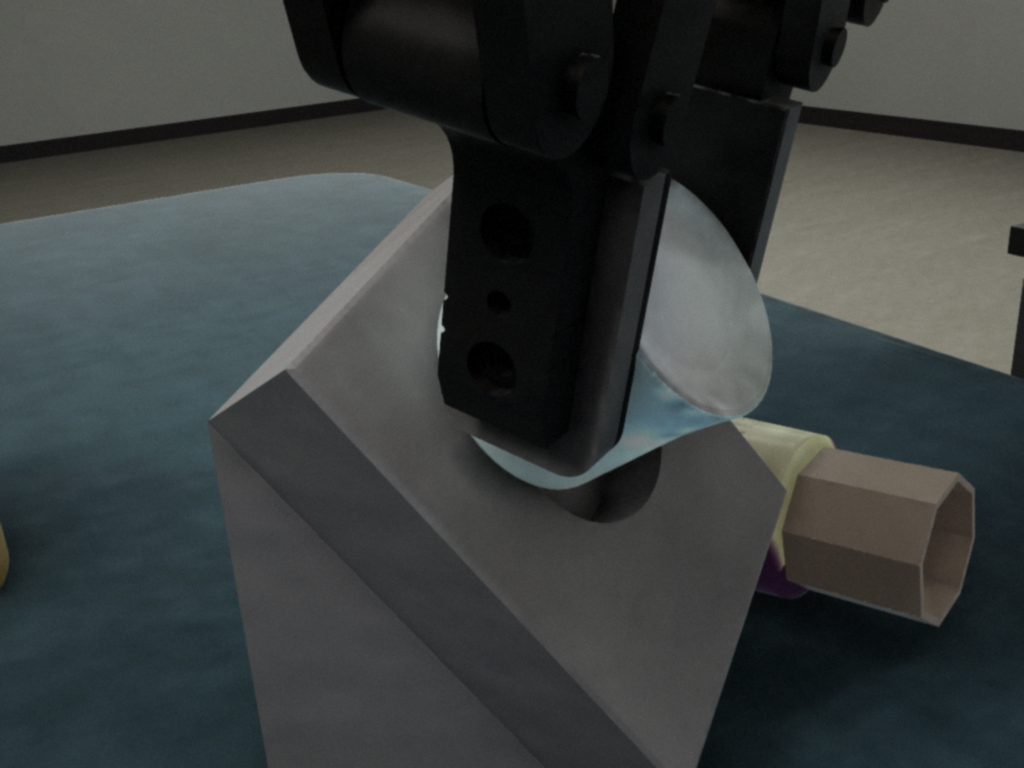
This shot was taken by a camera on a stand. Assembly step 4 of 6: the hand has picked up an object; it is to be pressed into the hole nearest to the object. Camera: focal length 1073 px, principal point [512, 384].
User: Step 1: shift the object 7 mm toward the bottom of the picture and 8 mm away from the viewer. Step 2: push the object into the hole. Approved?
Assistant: Yes. It's already straight, so go ahead.

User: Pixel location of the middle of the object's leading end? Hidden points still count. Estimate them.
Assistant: [529, 375]

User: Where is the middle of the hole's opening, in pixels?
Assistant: [581, 405]

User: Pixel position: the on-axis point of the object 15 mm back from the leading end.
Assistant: [605, 334]

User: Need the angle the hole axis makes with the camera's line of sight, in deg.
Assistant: 51

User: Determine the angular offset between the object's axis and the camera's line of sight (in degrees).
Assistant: 50

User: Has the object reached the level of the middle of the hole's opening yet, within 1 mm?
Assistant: Yes

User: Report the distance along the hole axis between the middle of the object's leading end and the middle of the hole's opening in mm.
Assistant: 0 mm

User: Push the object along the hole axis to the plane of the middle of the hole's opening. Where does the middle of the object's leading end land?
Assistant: [528, 376]

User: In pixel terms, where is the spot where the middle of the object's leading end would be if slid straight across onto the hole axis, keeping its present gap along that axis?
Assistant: [582, 404]

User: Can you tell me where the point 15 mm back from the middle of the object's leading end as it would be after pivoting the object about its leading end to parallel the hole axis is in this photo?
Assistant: [605, 336]
